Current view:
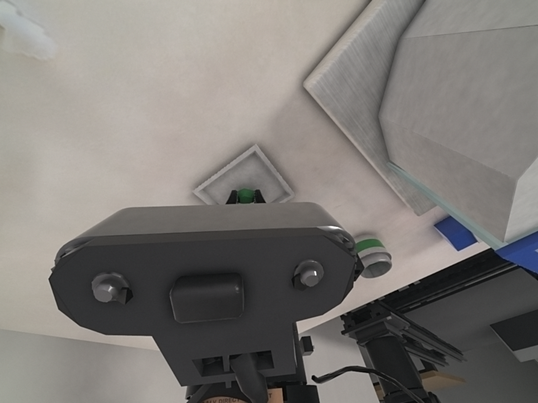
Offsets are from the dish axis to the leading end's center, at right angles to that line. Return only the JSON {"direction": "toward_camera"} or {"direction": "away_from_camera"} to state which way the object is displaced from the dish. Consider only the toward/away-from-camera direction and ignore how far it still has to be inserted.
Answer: {"direction": "toward_camera"}
